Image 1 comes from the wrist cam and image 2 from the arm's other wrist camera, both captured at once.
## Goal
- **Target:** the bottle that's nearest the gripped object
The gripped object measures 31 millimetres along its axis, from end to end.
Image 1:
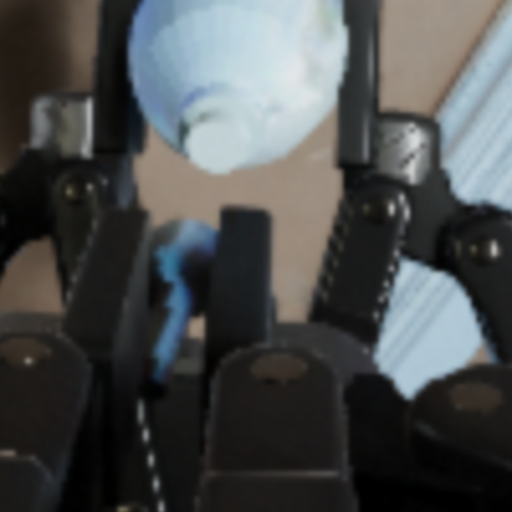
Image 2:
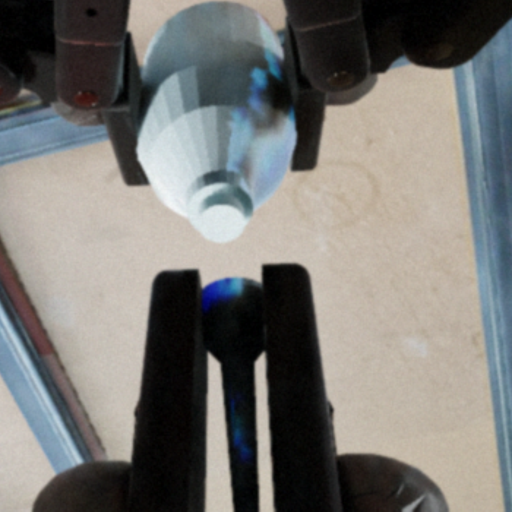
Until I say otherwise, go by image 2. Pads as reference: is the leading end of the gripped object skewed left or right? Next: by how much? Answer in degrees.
3° left
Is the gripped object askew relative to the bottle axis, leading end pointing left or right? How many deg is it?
1° right
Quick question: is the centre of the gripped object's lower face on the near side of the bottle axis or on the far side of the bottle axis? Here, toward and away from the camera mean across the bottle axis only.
Near side
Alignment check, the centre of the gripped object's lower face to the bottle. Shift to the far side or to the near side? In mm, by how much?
3.8 mm to the far side
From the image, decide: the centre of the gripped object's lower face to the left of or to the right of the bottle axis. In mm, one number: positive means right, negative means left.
1.0
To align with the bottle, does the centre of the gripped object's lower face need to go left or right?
Left
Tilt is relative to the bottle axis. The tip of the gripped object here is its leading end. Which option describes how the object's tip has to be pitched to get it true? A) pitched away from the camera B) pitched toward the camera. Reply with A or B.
A
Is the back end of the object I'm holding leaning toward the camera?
No.
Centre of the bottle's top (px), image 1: [216, 147]
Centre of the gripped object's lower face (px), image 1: [185, 263]
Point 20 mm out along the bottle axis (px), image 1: [199, 217]
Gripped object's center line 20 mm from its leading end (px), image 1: [165, 336]
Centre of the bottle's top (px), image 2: [221, 224]
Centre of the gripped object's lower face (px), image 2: [233, 305]
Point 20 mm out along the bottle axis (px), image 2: [226, 298]
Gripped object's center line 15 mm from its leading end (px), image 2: [240, 395]
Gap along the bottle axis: 25.7 mm
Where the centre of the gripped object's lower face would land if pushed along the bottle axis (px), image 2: [225, 207]
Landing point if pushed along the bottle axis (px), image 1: [209, 168]
